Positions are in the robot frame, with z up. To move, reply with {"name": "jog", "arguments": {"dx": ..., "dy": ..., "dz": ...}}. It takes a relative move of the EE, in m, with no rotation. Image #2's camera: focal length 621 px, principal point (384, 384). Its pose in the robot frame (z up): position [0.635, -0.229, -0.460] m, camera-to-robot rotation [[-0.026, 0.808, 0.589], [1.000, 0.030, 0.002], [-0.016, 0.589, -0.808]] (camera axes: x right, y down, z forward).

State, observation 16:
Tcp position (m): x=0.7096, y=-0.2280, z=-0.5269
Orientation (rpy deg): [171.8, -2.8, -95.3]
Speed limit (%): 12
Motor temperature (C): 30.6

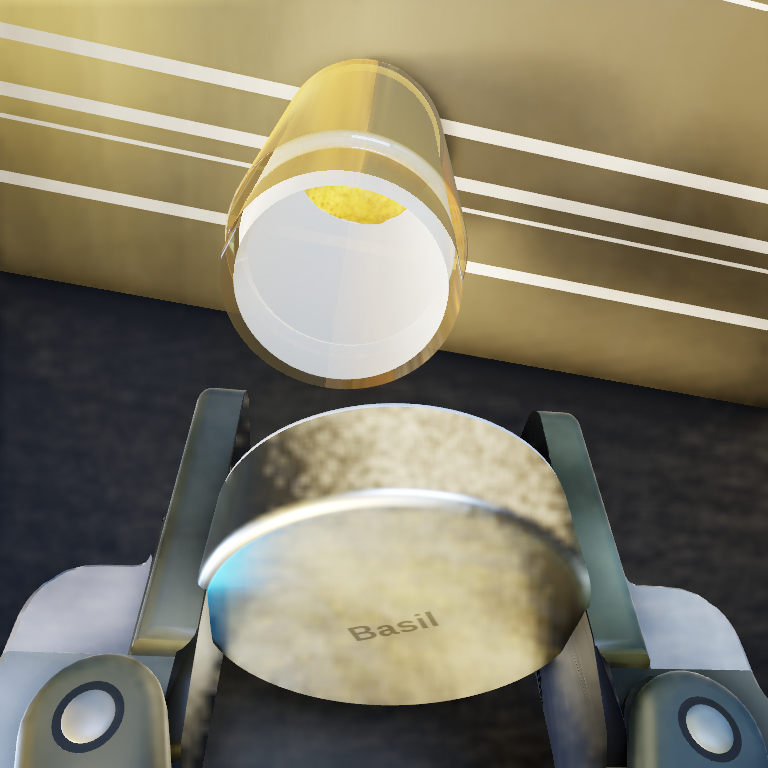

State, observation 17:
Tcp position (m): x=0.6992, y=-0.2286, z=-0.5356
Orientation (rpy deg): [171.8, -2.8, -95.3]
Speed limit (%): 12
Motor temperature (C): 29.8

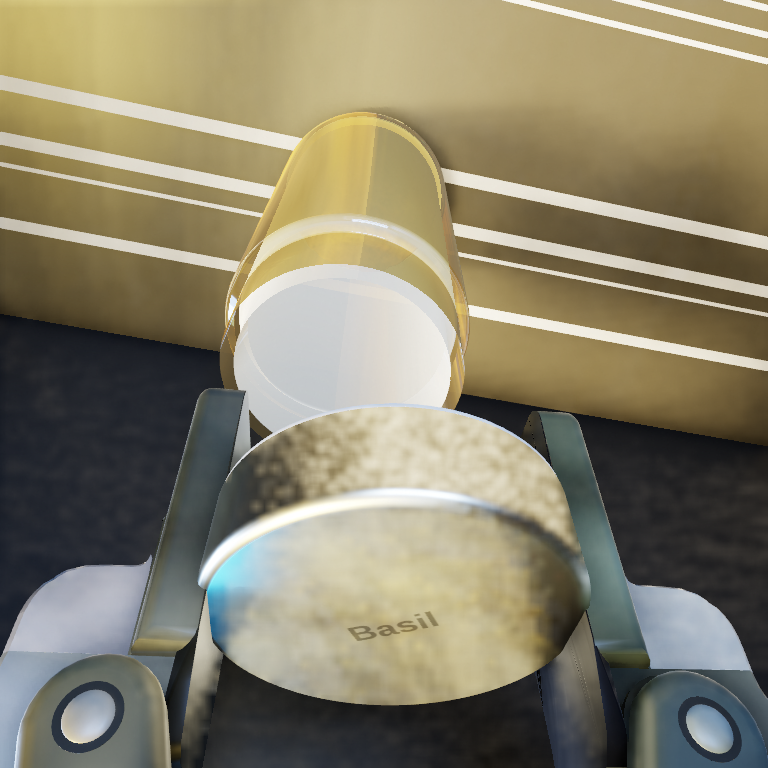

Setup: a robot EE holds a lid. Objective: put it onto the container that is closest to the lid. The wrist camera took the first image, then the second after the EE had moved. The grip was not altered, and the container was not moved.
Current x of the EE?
0.6992
